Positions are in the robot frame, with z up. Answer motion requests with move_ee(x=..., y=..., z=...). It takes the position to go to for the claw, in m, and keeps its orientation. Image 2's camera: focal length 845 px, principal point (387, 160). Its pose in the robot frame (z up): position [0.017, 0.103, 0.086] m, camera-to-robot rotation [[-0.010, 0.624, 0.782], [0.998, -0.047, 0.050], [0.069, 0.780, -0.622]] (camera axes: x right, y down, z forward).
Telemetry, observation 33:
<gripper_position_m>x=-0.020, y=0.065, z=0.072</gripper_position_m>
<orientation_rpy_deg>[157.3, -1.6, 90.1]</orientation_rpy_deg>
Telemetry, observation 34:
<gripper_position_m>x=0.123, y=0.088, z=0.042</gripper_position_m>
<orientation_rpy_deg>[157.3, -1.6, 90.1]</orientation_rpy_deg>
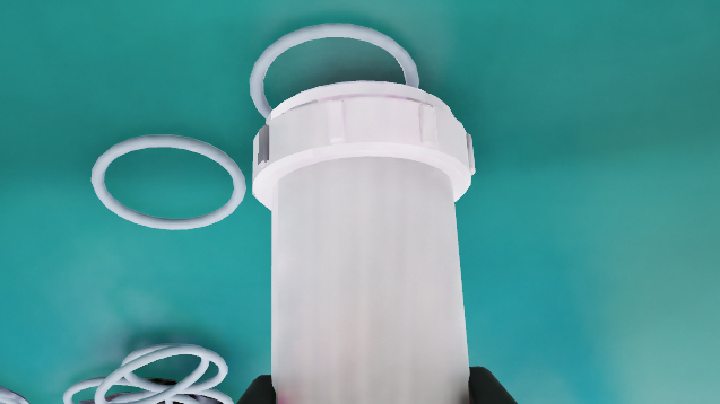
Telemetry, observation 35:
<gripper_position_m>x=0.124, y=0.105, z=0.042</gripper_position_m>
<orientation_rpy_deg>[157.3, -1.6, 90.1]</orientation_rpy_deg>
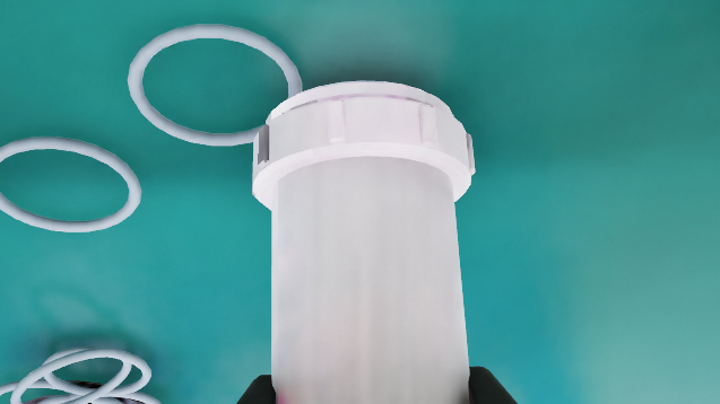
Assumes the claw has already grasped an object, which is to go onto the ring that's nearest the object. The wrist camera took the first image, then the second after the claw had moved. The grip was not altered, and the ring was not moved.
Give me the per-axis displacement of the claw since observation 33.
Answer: x=0.144, y=0.040, z=-0.030
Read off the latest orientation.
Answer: [157.3, -1.6, 90.1]
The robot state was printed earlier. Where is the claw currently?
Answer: x=0.124, y=0.105, z=0.042
